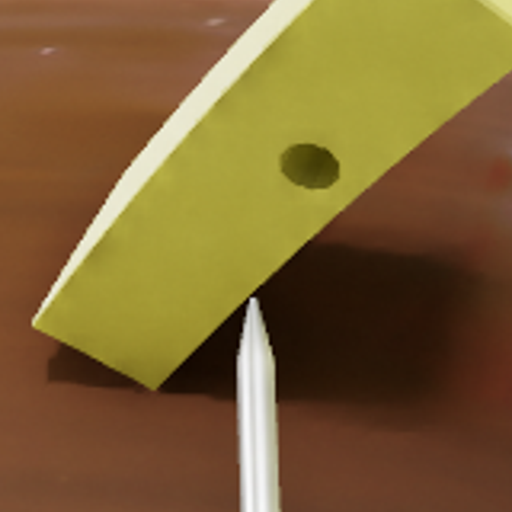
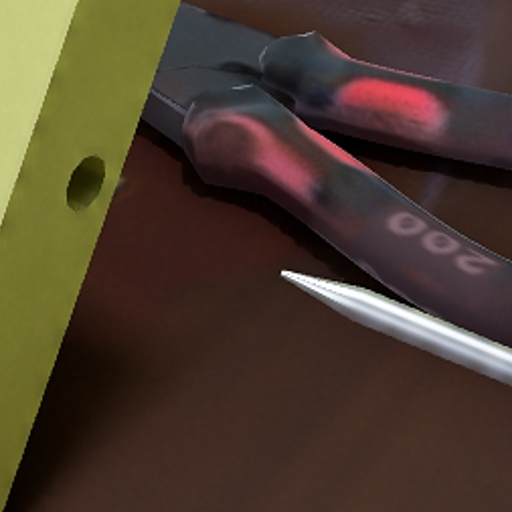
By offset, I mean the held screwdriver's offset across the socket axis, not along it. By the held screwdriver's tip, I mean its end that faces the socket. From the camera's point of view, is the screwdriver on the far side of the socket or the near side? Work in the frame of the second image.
The far side

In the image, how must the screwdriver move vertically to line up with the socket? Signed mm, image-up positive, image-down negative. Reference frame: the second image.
+0.9 mm

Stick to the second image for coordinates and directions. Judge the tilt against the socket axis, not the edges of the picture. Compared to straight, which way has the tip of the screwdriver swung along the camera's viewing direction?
Toward the camera

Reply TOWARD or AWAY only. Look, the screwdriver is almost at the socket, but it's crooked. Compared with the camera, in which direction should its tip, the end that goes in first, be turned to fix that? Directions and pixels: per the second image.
AWAY

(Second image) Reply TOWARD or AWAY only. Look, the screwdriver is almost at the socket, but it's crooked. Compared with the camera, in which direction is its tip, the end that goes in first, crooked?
TOWARD
